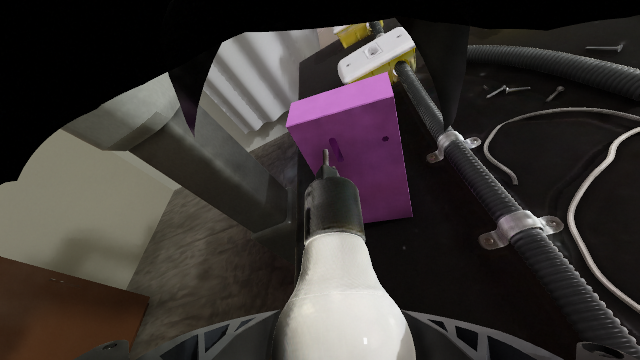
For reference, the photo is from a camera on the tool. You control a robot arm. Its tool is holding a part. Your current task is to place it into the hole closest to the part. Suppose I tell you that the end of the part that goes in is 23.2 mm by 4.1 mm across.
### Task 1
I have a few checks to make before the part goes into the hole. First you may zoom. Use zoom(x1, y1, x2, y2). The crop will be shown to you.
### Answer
zoom(260, 100, 440, 280)
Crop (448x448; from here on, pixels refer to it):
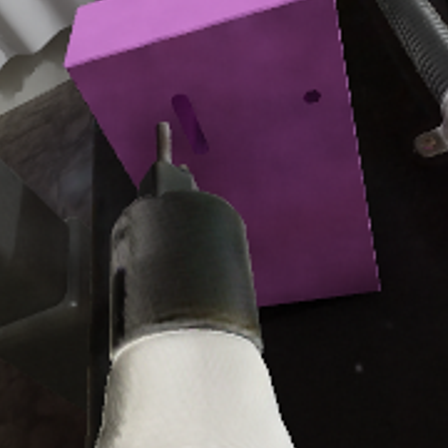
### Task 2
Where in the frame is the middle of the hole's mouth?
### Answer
(190, 125)
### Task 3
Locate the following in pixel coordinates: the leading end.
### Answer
(172, 147)
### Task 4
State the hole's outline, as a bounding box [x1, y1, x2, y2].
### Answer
[171, 93, 208, 154]
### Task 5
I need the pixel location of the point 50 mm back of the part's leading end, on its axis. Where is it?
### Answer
(183, 305)
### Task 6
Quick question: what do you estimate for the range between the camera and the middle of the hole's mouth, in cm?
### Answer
16.6 cm
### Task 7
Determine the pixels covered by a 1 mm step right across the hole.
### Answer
3.6
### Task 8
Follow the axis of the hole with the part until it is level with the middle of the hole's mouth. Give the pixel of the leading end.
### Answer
(173, 139)
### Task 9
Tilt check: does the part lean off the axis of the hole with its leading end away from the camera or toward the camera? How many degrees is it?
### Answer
toward, 2 deg
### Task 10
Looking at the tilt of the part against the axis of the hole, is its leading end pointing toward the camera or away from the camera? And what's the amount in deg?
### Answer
toward, 2 deg
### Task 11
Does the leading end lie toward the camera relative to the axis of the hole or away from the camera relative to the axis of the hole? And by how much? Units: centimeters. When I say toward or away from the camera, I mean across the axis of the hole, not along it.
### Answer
away, 0.5 cm
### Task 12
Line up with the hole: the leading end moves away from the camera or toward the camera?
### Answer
toward
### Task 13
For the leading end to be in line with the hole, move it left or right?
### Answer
right
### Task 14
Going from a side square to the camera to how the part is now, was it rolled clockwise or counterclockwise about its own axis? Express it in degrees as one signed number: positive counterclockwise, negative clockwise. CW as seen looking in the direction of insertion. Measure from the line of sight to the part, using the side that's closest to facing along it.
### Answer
+15
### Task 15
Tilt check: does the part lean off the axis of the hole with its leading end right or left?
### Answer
left
